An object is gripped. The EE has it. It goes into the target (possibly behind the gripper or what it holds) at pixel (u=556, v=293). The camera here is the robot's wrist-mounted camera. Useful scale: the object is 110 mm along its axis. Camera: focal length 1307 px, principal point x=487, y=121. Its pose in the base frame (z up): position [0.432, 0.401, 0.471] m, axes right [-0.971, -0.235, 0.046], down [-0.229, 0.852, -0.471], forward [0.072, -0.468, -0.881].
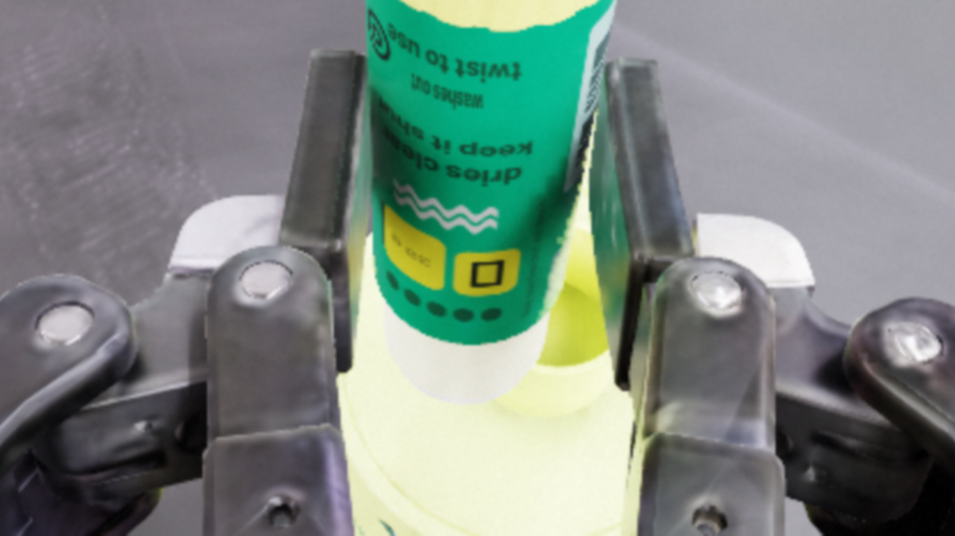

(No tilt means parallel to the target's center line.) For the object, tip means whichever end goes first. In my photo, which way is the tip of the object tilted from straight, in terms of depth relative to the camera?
Toward the camera
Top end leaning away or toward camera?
away
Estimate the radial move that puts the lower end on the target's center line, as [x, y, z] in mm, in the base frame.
[-13.6, -16.4, 0.0]
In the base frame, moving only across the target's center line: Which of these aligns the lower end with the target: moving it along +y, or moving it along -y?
-y
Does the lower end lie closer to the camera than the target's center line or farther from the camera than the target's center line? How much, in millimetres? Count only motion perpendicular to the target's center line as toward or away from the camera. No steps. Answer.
15.6 mm closer
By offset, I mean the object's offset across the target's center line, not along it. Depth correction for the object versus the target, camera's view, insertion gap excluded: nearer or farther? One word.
farther
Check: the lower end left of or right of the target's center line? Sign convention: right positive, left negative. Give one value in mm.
-14.6
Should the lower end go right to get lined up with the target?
Yes
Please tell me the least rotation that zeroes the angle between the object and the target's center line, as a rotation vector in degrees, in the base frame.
[-10, -2, 0]
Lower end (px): x=463, y=339
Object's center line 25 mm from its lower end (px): x=469, y=259
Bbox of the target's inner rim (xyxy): [480, 224, 632, 367]
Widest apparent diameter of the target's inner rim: 152 px
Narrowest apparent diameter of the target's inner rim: 139 px
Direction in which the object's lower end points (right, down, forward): [-0.05, 0.62, 0.78]
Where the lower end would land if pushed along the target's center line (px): x=461, y=360
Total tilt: 10°
